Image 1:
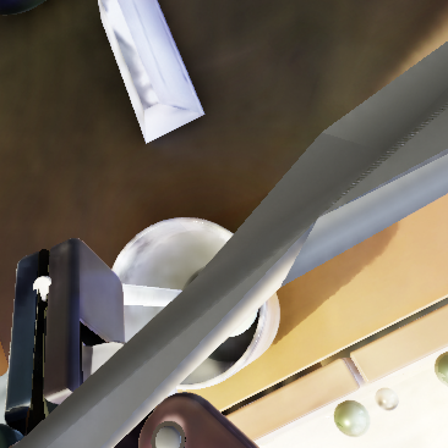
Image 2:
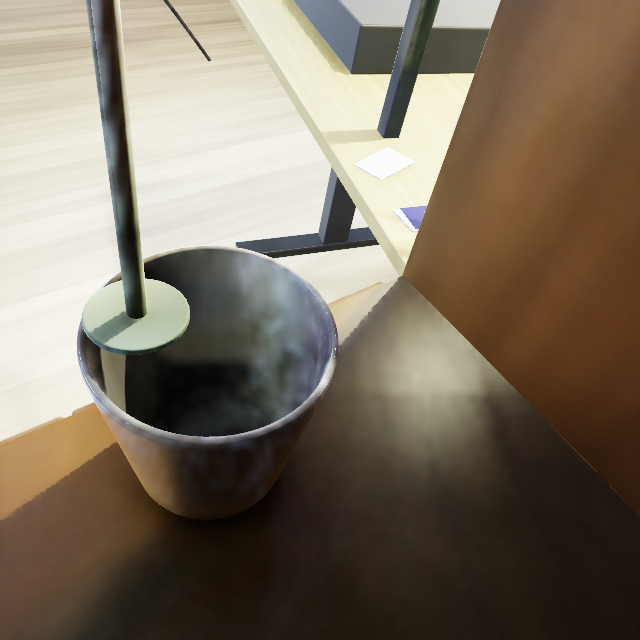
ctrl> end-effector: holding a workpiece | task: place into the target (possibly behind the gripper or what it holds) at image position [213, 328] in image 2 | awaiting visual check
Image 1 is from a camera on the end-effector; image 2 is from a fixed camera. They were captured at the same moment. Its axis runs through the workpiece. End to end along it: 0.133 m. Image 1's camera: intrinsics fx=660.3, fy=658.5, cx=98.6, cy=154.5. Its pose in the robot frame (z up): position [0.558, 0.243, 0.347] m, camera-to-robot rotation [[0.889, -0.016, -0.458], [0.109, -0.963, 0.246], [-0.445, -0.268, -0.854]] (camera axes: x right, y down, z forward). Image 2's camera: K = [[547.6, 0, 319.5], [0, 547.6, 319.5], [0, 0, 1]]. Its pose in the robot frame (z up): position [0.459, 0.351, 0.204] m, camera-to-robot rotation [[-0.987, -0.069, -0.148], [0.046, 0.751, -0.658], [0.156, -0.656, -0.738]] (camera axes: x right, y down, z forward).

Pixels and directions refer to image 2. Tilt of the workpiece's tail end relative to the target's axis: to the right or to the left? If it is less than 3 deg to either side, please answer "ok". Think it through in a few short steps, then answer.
Leading end at (137,317)
50 mm back along its center line: (116,133)
If it were straight, that would be at (113,140)
The difference has a component of 2.3 px to the right
At about 5.62 px/mm, that's 2.3 / 5.62 = 0.4 mm
Its tail end leans asin(0.4 / 50) = 0° that way
=> ok

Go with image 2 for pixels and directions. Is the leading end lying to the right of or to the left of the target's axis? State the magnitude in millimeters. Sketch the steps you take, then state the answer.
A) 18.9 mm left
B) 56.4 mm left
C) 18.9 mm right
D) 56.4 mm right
Leading end at (137,317), target at (213,328)
Gap along the axis ≈ 3.4 mm
Pushed straight in, it lands at (138,325)
Its miss has a component of 74.5 px to the left
Scale that way ≈ 3.95 px/mm
Offset = 74.5 / 3.95 = 18.9 mm
=> A

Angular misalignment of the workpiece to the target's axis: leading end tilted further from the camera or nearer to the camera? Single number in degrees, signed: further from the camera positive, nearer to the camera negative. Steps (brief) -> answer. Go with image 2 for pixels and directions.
If it were straight, the workpiece would be seen about 42° from end-on
It's seen about 45° from end-on
Its tail end leans 45 - 42 = 3° further from the camera, so its leading end points nearer to the camera
=> -3
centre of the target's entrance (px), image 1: (180,300)
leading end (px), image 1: (224,301)
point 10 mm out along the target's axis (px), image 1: (171,298)
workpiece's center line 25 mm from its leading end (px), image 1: (204,300)
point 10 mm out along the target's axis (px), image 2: (214,303)
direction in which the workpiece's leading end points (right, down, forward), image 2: [-0.15, 0.70, 0.70]
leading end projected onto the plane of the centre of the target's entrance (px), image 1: (227,302)

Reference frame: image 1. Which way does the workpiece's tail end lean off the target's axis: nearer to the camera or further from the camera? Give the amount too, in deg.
1 deg nearer
